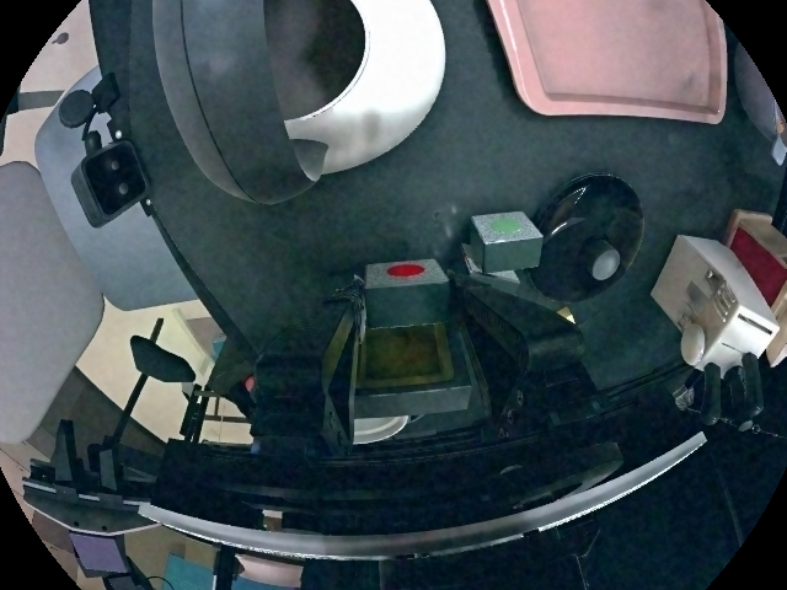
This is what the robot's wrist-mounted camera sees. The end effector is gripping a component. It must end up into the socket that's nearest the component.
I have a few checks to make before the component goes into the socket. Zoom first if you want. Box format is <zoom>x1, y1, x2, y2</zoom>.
<zoom>300, 250, 470, 420</zoom>
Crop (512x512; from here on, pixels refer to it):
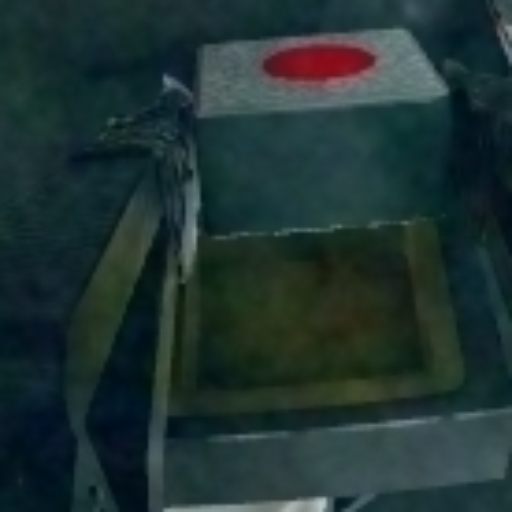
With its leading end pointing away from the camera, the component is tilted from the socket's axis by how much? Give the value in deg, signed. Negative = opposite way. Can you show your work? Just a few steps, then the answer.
If it were straight, the component would be seen about 47° from end-on
It's seen about 67° from end-on
Its tail end leans 67 - 47 = 20° away from the camera, so its leading end points towards the camera
Answer: -20
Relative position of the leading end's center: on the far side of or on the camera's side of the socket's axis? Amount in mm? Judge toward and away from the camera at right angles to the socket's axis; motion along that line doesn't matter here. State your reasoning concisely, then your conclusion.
Leading end at (319, 186), socket at (303, 291)
Gap along the axis ≈ 13.5 mm
Pushed straight in, it lands at (324, 241)
Its miss has a component of 46.9 px away from the camera
Scale that way ≈ 4.21 px/mm
Offset = 46.9 / 4.21 = 11.1 mm
Answer: Far side, 11.1 mm
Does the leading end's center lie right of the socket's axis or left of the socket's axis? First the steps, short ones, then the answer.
Leading end at (319, 186), socket at (303, 291)
Gap along the axis ≈ 13.5 mm
Pushed straight in, it lands at (324, 241)
Its miss has a component of 26.0 px right
Scale that way ≈ 5.75 px/mm
Offset = 26.0 / 5.75 = 4.5 mm
Answer: Right
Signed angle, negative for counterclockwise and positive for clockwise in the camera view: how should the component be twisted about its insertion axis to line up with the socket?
3°
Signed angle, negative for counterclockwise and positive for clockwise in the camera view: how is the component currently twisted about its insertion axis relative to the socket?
-3°
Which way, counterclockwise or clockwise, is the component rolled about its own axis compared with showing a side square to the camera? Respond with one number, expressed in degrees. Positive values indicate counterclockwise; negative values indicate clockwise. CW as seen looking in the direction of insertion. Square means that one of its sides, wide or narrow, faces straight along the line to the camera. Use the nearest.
5
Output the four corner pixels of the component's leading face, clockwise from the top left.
(207, 156), (410, 141), (456, 223), (204, 243)
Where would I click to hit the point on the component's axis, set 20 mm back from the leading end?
(314, 73)
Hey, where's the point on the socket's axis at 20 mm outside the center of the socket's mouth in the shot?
(293, 207)
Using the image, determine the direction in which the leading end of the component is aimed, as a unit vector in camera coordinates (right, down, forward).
[0.06, 0.94, 0.34]
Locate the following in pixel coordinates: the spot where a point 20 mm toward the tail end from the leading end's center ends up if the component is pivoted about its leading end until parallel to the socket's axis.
(311, 91)
